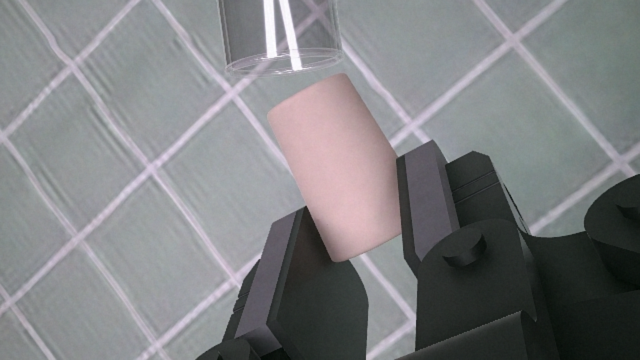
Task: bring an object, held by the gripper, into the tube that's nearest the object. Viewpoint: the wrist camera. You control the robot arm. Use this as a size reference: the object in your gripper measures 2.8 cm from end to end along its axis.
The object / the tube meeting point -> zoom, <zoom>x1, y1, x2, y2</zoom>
<zoom>140, 30, 460, 350</zoom>
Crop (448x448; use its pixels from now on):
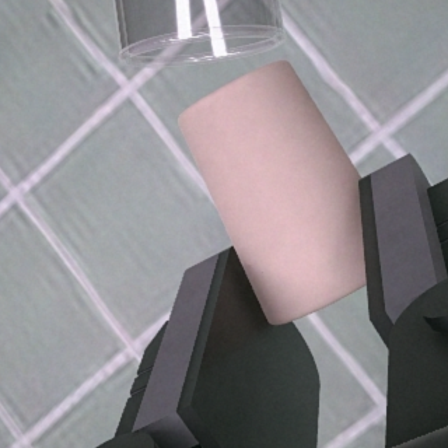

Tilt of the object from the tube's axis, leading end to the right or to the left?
left

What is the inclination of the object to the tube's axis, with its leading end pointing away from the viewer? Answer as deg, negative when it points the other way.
+1

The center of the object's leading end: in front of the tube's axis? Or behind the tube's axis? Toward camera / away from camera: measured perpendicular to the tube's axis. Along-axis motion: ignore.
behind

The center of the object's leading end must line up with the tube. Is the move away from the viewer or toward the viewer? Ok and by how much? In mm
4.3 mm toward

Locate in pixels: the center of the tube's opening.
(203, 52)

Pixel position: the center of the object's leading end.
(231, 88)

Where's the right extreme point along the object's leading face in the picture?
(287, 58)

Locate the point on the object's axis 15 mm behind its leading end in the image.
(289, 197)

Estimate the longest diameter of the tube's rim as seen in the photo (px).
146

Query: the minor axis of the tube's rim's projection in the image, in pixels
21

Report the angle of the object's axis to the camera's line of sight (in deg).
84

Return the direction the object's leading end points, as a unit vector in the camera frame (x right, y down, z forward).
[-0.47, -0.88, -0.01]

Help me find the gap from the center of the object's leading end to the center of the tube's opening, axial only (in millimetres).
4.1

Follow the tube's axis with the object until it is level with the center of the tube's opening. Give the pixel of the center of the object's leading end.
(226, 54)

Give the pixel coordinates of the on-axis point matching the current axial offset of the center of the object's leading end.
(208, 87)
